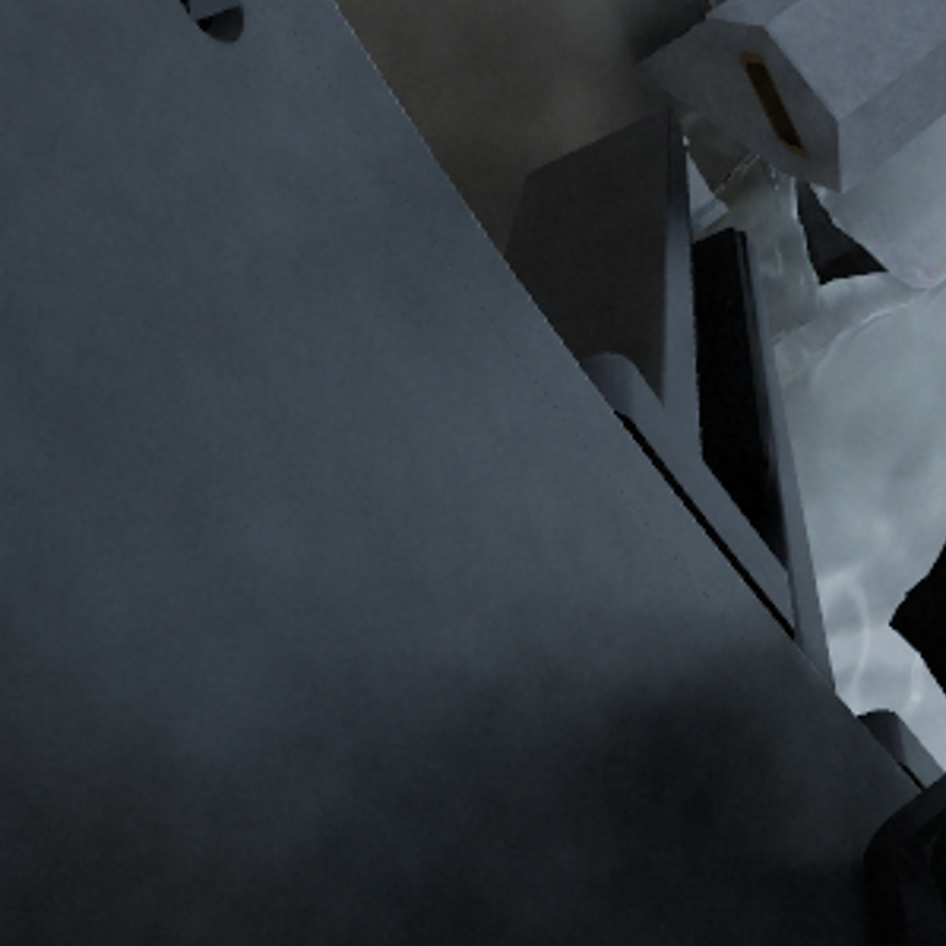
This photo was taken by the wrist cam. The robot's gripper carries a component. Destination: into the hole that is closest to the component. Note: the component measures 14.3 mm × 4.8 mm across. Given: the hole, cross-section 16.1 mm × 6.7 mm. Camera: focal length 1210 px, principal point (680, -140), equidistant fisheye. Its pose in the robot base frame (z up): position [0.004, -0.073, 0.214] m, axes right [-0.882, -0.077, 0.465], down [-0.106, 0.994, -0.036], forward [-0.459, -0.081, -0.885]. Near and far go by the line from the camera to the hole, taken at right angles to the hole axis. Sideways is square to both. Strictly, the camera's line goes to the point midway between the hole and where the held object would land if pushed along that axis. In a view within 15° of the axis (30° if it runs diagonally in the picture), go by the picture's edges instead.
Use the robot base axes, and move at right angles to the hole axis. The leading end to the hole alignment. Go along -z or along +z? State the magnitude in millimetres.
8 mm -z
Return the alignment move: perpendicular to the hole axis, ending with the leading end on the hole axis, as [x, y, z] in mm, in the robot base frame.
[-0.9, 1.4, -7.6]
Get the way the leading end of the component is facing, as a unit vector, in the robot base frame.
[-0.80, -0.59, 0.06]
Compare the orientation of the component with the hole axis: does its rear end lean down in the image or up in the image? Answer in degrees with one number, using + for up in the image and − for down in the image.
-2
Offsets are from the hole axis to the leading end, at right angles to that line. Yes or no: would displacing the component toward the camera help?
No
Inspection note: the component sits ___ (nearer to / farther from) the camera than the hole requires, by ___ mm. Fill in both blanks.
Nearer to, 8 mm
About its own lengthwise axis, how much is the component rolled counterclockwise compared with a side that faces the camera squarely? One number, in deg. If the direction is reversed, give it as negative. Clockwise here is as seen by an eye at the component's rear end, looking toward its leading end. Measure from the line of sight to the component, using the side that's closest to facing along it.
-26
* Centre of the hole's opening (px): (772, 104)
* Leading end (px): (699, 170)
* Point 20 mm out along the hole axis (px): (674, 173)
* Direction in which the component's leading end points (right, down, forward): [0.78, -0.51, 0.37]
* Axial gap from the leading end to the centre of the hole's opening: 19 mm
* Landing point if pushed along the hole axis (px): (794, 102)
